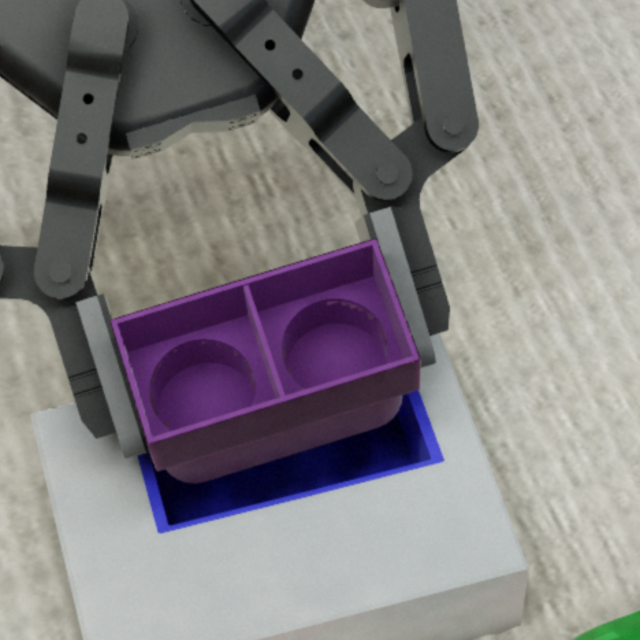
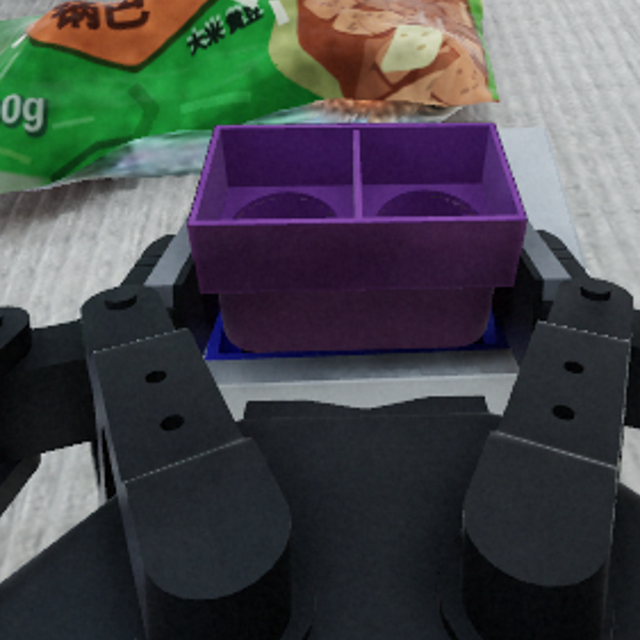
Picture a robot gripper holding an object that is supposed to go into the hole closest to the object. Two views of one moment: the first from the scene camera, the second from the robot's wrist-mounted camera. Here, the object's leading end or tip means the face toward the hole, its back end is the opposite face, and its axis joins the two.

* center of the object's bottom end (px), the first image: (274, 401)
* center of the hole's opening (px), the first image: (283, 435)
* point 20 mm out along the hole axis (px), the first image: (280, 390)
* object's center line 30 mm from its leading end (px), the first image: (266, 354)
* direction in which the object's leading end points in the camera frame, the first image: [0.05, 0.36, 0.93]
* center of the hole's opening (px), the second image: (357, 283)
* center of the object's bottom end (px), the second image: (356, 297)
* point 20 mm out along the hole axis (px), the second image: (351, 237)
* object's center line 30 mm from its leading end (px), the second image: (357, 201)
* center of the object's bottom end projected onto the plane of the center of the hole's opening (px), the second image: (358, 308)
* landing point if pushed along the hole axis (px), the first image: (275, 413)
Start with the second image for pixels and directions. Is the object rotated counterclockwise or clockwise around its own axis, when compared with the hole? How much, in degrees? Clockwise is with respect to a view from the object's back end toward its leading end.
counterclockwise, 2 deg
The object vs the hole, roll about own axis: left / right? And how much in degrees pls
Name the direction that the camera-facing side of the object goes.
right, 2 deg
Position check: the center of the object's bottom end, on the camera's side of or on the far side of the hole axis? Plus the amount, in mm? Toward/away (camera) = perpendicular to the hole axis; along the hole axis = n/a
camera's side, 6.5 mm
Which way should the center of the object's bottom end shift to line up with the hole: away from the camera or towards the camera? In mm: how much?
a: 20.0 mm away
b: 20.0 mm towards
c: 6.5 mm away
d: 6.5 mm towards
c
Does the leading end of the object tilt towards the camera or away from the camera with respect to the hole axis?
towards
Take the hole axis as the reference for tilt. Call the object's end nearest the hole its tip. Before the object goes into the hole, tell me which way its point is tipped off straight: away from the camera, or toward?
Toward
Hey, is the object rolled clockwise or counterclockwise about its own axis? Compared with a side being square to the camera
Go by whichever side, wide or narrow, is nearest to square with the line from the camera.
counterclockwise
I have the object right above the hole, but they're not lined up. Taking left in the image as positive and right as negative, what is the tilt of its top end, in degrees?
-5°
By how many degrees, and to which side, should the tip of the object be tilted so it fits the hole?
5° to the right
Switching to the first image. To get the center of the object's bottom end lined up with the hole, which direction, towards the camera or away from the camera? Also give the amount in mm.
towards, 6.4 mm
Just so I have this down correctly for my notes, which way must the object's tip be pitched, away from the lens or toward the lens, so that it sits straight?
Toward
